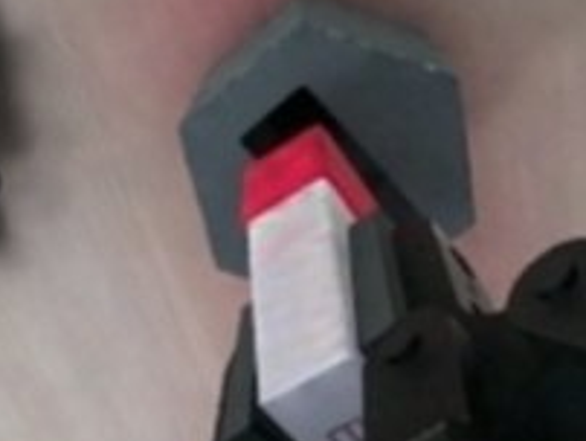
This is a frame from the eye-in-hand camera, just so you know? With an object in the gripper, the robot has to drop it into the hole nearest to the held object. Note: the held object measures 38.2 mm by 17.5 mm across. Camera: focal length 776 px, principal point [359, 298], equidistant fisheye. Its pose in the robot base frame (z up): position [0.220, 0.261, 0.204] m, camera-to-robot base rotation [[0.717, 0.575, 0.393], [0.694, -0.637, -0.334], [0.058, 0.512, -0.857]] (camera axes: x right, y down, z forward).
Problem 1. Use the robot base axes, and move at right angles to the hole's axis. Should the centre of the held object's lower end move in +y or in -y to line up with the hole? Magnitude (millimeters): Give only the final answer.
2.0 mm +y

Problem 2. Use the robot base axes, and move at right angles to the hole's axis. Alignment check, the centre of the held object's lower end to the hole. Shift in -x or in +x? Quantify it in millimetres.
2.2 mm -x

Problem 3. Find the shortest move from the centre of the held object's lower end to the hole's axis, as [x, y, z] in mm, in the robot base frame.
[-2.2, 2.0, 0.0]

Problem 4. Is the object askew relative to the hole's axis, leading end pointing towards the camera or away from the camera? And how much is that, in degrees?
3.5° towards

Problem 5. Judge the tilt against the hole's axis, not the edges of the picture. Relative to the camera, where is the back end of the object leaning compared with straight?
Away from the camera

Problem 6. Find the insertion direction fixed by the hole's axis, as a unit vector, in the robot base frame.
[0.00, 0.00, -1.00]

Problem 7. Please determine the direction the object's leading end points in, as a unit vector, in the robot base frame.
[-0.07, 0.01, -1.00]

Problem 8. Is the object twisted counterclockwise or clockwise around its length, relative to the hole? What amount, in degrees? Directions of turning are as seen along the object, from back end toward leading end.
8.1° clockwise

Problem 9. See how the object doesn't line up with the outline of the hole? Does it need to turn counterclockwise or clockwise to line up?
counterclockwise

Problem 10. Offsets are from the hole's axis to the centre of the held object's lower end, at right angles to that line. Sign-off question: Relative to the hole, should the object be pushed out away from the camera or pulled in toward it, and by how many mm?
In toward the camera, 3.0 mm

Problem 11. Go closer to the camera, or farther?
Closer.

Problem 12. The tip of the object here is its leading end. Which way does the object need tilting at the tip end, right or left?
Right

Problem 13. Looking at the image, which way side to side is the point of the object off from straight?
Left
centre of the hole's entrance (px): [331, 177]
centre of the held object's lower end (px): [334, 219]
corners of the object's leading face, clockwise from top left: [242, 169], [320, 121], [419, 264], [347, 305]
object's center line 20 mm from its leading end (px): [343, 273]
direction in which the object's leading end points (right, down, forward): [-0.10, -0.56, 0.82]
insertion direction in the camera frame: [-0.06, -0.51, 0.86]
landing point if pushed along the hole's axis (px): [332, 190]
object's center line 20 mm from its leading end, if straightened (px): [338, 267]
